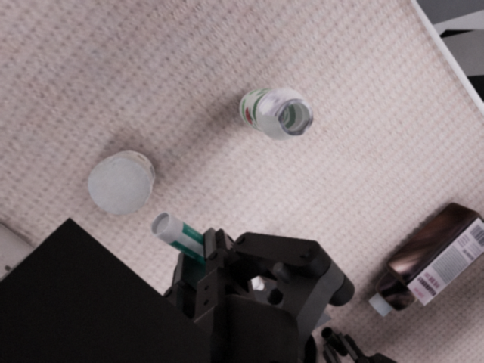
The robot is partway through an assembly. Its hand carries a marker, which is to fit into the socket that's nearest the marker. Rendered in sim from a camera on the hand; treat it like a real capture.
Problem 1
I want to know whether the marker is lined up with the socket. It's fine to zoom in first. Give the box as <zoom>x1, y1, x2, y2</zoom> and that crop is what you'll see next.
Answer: <zoom>210, 250, 310, 350</zoom>
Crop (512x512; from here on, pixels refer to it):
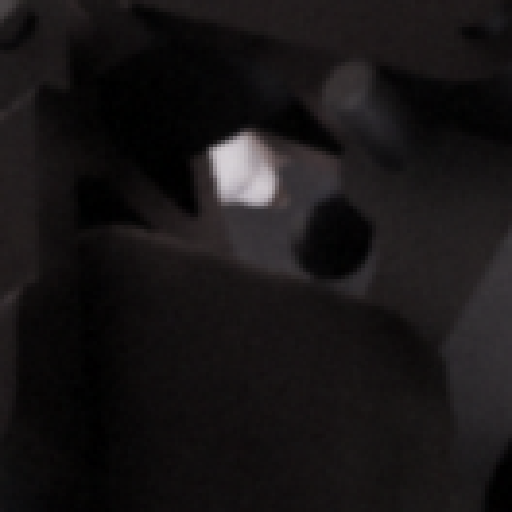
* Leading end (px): (282, 200)
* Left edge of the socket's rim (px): (289, 240)
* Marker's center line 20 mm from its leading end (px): (223, 162)
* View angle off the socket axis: 28 degrees
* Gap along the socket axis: 21.2 mm
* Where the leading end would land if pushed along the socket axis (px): (334, 234)
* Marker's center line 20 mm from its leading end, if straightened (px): (228, 163)
